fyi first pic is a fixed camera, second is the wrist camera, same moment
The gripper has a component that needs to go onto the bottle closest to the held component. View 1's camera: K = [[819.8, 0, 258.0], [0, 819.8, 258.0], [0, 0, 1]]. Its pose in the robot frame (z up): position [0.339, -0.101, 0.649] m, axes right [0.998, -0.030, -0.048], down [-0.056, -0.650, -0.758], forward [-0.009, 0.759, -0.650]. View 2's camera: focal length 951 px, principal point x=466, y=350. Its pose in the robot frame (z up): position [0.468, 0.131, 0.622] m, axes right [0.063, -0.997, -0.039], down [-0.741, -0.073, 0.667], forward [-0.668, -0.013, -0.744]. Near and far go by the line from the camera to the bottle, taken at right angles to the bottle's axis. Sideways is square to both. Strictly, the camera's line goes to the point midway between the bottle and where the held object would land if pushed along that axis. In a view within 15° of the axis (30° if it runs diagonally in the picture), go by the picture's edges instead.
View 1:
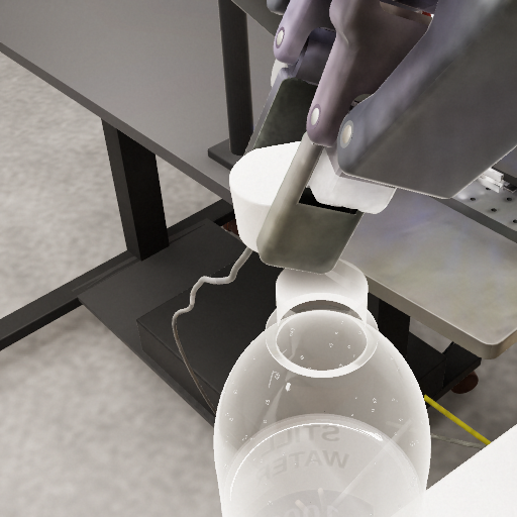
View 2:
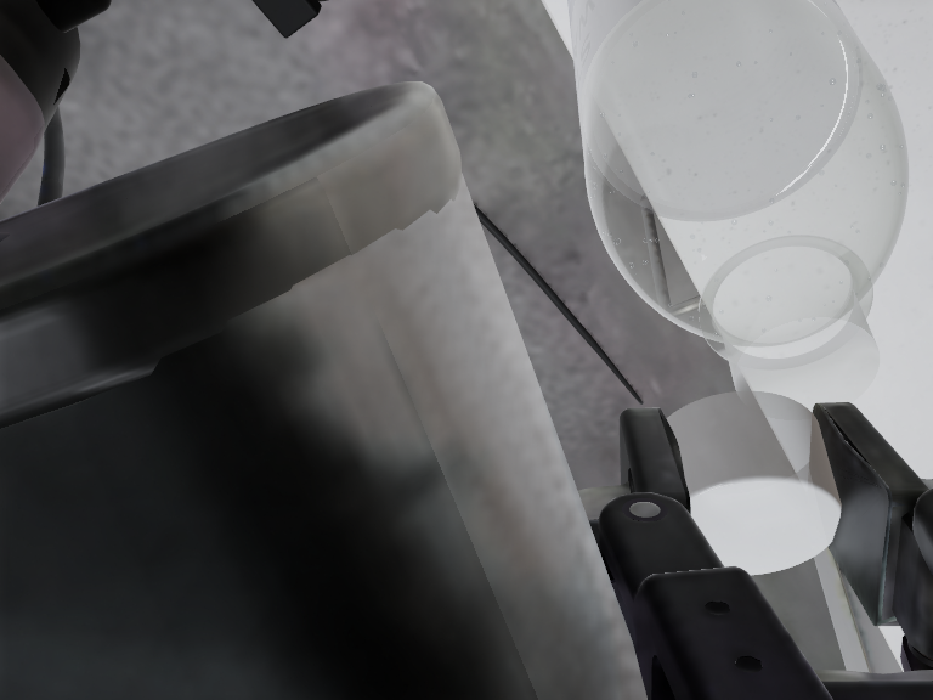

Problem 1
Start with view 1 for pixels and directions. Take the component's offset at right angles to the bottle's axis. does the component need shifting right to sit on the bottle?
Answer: yes
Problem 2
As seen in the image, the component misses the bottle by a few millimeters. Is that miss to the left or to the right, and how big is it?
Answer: To the left, 9 mm
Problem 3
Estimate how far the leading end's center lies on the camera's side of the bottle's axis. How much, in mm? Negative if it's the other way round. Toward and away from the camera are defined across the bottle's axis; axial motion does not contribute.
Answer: -13
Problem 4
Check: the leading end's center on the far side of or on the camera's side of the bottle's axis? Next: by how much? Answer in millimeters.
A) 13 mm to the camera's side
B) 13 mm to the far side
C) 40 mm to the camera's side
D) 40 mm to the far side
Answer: B
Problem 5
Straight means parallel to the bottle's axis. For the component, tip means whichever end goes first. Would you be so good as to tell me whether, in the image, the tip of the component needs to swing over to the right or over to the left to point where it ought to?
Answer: It needs to swing 4° over to the left.
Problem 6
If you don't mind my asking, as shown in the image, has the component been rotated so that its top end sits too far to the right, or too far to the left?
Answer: Its top end sits 4° too far to the left.
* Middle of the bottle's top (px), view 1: x=321, y=330
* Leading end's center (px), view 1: x=290, y=222
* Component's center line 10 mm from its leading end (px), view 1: x=286, y=194
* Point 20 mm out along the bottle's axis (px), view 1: x=321, y=279
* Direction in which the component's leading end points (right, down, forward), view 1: [0.13, 0.75, 0.65]
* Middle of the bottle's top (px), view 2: x=785, y=310
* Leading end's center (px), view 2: x=733, y=445
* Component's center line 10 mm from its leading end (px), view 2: x=743, y=492
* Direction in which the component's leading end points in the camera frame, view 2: [0.03, -0.72, 0.69]
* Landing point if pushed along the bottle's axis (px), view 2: x=708, y=334
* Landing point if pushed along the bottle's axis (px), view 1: x=292, y=299
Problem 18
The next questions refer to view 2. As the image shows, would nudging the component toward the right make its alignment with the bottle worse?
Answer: No
